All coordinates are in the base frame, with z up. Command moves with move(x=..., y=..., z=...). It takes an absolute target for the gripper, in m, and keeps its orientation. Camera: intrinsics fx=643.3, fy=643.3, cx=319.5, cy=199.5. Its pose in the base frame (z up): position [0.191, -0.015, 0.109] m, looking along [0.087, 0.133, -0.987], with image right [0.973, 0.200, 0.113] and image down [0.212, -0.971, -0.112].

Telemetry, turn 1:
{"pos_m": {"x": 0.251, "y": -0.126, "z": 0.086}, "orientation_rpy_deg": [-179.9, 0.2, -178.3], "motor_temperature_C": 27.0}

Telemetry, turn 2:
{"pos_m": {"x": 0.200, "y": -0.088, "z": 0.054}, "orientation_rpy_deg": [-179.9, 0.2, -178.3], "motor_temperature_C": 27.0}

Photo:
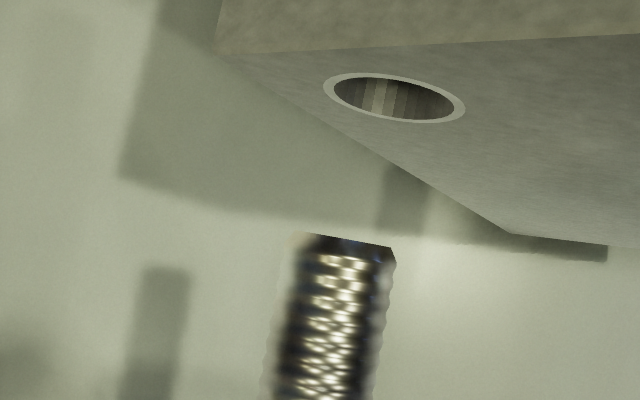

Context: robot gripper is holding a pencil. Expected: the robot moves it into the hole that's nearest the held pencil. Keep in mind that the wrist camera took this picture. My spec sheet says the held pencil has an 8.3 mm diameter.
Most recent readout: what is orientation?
[-179.9, 0.2, -178.3]
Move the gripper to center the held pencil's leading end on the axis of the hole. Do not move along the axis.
move(x=0.202, y=-0.088, z=0.050)
